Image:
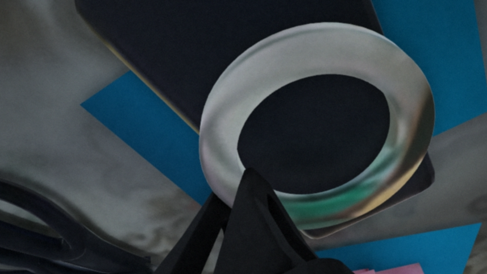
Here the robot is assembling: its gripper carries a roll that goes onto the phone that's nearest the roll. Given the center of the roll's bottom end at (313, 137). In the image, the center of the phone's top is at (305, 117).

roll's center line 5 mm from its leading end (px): (316, 144)
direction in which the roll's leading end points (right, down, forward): [-0.12, -0.62, 0.78]
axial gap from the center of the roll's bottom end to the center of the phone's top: 6.1 mm
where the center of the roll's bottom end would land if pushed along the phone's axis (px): (311, 128)

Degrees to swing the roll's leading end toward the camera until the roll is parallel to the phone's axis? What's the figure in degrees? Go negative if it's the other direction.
+4

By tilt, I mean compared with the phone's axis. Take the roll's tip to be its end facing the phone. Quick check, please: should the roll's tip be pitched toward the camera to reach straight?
Yes

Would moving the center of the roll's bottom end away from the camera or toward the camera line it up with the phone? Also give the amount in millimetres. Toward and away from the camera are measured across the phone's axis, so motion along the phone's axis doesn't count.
toward, 6.6 mm

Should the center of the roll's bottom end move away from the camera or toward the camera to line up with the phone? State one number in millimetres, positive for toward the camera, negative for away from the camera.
+6.6

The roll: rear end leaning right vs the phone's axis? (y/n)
yes

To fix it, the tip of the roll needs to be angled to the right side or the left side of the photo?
It needs to be angled to the right side.
